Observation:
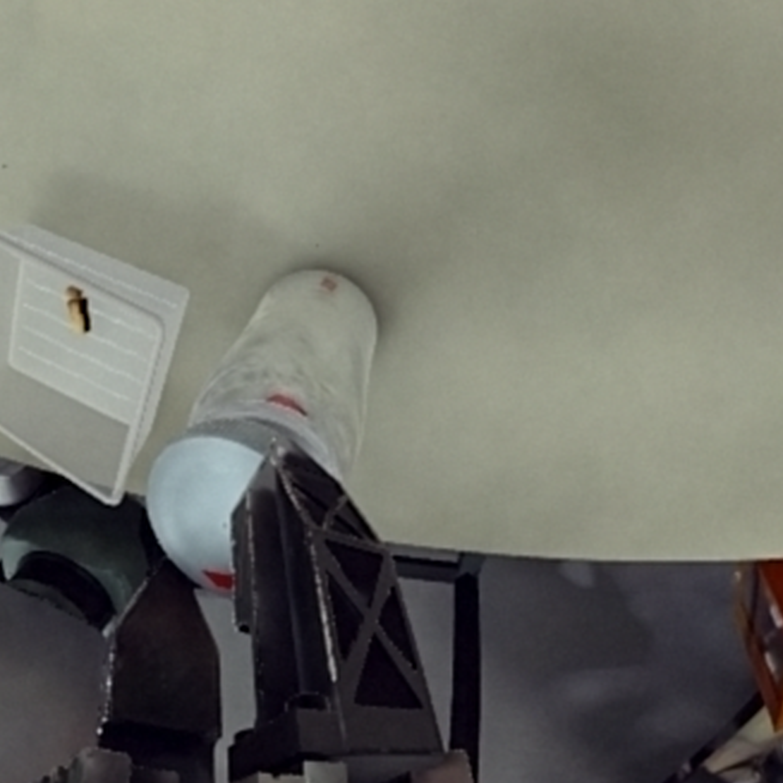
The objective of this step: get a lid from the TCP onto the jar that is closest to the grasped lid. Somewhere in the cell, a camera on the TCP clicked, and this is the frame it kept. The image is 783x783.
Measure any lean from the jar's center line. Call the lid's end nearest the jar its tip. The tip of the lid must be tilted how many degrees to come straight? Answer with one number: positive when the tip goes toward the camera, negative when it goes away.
+5°
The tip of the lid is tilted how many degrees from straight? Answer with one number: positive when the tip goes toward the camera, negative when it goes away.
-5°
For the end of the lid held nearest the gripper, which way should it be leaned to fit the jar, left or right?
right
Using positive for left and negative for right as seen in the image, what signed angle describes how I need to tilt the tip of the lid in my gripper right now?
15°
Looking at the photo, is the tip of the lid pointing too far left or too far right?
It's pointing too far right.
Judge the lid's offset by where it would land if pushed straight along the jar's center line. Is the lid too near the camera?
No
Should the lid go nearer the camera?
Yes
